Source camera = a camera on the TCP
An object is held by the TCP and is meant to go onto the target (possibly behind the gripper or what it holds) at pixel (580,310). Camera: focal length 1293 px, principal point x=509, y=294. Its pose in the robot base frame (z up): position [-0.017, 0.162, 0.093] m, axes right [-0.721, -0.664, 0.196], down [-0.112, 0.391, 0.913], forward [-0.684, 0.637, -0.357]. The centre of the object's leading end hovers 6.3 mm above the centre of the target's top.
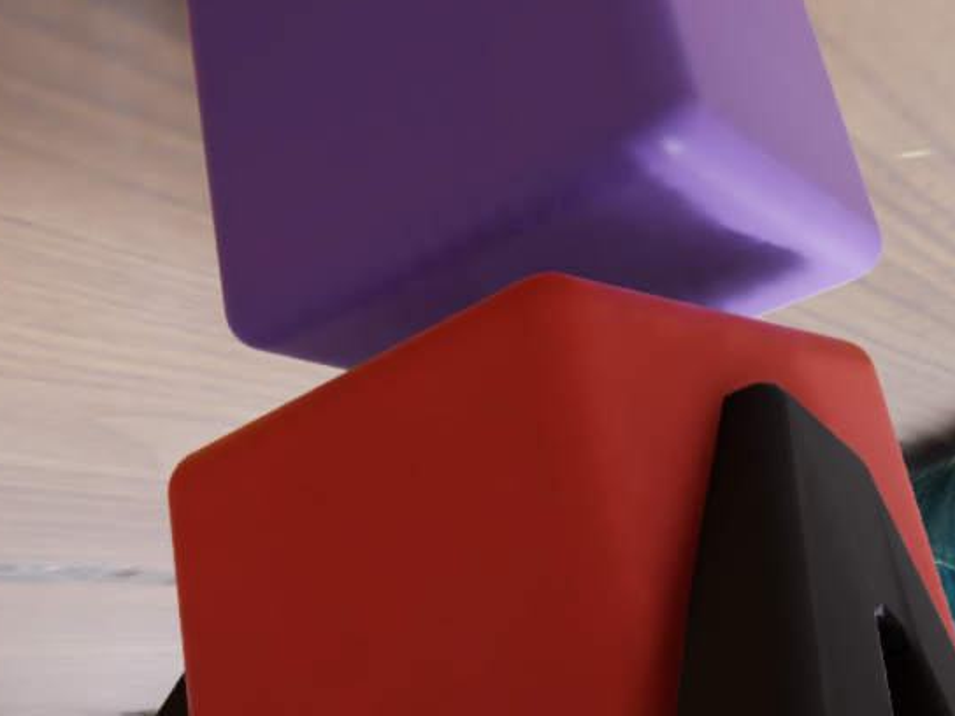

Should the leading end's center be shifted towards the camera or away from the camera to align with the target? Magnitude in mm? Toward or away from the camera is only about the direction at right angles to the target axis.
1.1 mm away
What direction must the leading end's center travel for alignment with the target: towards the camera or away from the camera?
away
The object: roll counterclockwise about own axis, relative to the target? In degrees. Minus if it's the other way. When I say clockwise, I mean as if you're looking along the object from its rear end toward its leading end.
9
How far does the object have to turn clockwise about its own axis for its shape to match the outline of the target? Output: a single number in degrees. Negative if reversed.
9
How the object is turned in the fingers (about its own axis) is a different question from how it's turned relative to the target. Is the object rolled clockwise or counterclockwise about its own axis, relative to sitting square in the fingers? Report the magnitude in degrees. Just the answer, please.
7° counterclockwise
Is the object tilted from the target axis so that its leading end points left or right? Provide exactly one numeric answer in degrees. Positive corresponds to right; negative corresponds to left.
1
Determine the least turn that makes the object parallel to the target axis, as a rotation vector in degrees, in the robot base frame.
[1, 0, 0]
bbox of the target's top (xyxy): [223, 134, 892, 417]
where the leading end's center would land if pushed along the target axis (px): x=507, y=321
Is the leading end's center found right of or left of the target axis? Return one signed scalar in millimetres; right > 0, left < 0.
-6.0
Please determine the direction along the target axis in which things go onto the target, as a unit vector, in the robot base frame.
[0.00, 0.00, -1.00]
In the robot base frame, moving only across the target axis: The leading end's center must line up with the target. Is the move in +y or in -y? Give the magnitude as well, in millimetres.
3.7 mm -y
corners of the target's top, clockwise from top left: x=223, y=353, x=686, y=134, x=892, y=272, x=515, y=417
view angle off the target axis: 70°
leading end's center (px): x=522, y=394
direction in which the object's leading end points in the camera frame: [-0.19, -0.92, 0.35]
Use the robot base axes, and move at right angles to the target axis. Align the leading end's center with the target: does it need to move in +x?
no
